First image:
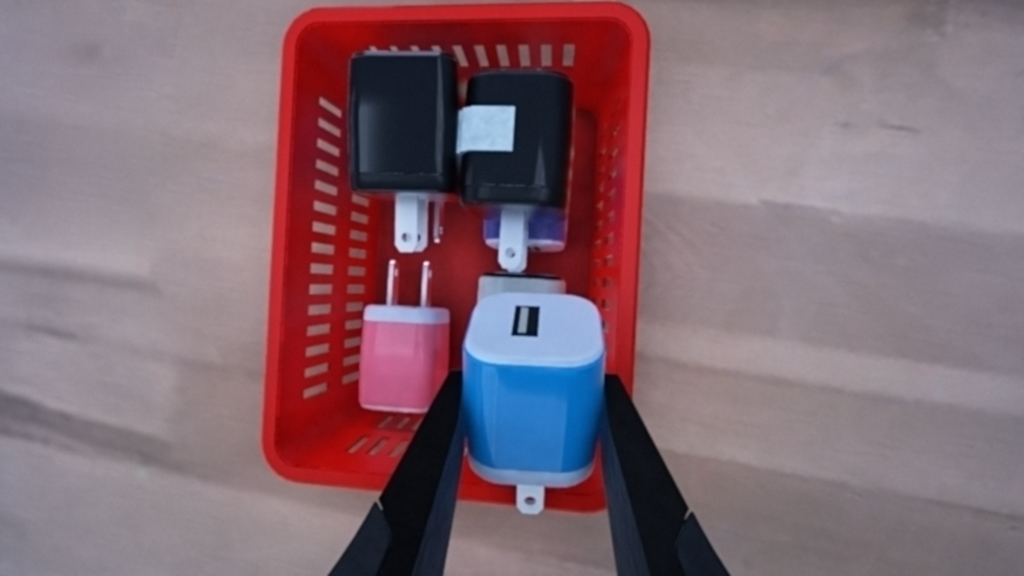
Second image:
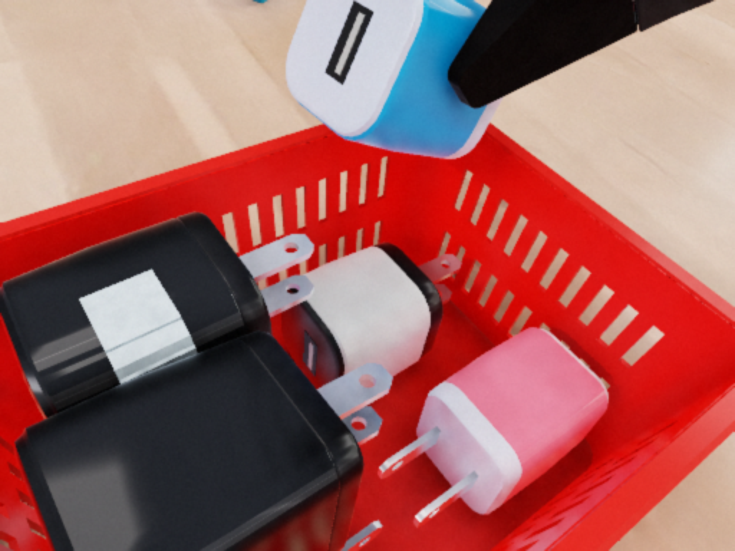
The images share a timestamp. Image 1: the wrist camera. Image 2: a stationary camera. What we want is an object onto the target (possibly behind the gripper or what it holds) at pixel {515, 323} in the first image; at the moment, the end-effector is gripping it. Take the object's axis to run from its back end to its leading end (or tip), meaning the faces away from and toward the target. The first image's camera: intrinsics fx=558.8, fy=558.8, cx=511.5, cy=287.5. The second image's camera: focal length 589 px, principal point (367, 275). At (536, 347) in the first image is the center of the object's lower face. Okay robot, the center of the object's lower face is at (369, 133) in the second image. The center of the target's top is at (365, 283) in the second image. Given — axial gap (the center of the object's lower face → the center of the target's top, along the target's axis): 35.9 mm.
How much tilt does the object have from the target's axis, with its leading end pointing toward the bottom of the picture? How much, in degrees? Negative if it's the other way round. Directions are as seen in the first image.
-29

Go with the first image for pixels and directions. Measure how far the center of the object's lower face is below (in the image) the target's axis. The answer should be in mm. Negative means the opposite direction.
+4.2

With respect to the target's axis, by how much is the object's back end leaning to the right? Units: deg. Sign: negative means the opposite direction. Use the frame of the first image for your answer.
+3

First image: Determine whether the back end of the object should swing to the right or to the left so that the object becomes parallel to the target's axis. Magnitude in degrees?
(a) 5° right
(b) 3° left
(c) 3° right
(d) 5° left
b
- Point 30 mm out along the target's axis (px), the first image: (501, 329)
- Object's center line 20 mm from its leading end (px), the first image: (532, 397)
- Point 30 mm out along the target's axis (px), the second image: (381, 188)
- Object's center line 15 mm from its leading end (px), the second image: (402, 65)
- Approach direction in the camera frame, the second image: [-0.11, 0.66, 0.74]
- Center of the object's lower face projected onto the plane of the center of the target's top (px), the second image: (354, 251)
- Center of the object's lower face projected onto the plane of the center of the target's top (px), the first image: (547, 337)

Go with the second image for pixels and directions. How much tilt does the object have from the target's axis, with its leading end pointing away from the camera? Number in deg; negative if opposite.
-23

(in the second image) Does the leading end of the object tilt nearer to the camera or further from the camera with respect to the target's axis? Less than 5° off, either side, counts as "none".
Nearer

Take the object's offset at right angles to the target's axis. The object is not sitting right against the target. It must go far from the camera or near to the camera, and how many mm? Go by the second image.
Near to the camera, by 10.2 mm.

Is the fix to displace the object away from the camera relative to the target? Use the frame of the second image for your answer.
No
